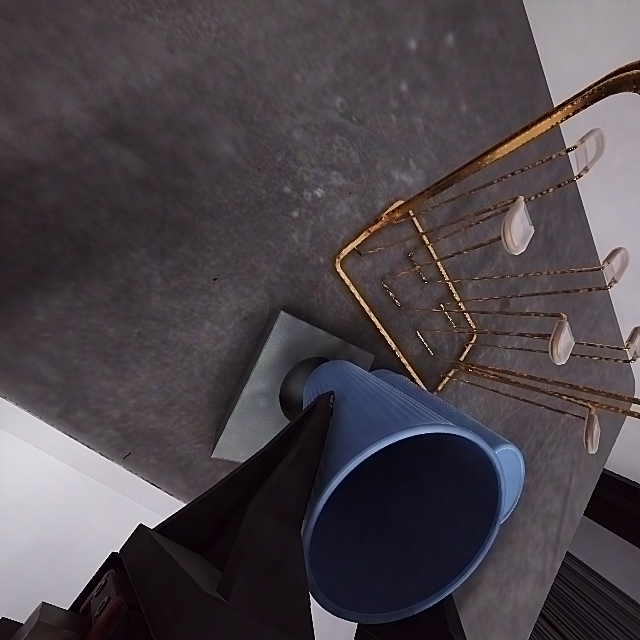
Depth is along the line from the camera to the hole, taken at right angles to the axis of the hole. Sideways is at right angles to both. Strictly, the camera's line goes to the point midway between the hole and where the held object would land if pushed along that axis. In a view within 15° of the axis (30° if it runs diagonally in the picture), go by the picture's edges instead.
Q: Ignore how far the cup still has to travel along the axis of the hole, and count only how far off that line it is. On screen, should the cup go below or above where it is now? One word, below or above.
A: below

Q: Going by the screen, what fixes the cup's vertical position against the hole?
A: Bring it lower

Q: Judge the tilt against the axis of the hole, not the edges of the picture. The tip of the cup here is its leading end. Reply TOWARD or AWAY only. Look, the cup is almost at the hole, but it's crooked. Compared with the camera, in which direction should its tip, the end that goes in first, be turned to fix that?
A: TOWARD

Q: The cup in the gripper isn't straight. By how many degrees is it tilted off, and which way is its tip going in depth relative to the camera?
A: 3°, tip away from the camera

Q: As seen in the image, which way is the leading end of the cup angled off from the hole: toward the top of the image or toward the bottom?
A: top

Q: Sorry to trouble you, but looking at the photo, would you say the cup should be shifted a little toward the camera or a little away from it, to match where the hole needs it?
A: toward

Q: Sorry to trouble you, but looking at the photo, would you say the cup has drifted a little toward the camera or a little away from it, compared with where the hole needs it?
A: away

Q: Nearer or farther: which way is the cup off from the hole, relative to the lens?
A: Farther
